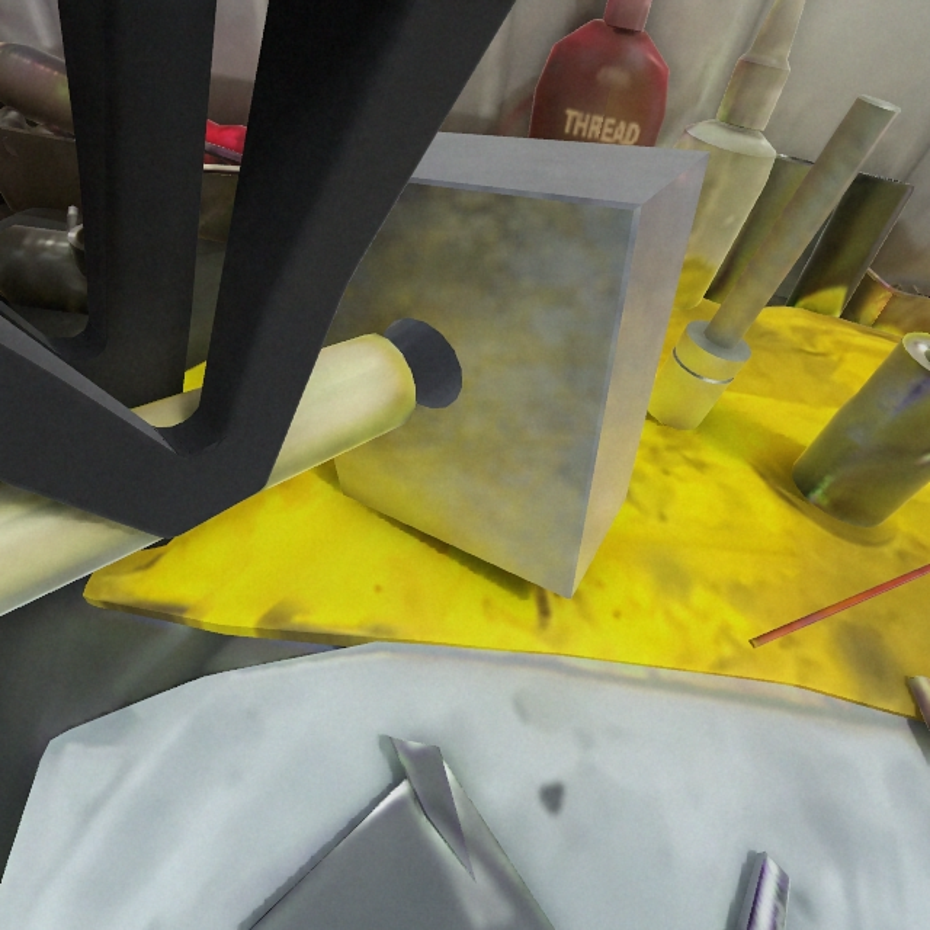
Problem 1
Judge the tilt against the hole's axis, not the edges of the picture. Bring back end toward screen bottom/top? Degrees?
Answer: Toward screen bottom, 12°
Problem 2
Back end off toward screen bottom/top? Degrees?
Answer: Toward screen top, 12°
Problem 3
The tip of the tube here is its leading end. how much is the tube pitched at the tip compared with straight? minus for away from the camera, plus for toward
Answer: +4°
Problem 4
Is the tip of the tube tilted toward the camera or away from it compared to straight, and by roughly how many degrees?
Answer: Toward the camera, 4°
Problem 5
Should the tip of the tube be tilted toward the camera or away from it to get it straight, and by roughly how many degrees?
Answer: Away from the camera, 4°
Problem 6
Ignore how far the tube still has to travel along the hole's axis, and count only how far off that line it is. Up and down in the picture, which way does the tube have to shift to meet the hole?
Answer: Down
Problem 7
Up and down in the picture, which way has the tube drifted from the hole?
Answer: Up
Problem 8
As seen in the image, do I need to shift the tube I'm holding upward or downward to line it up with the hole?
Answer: downward
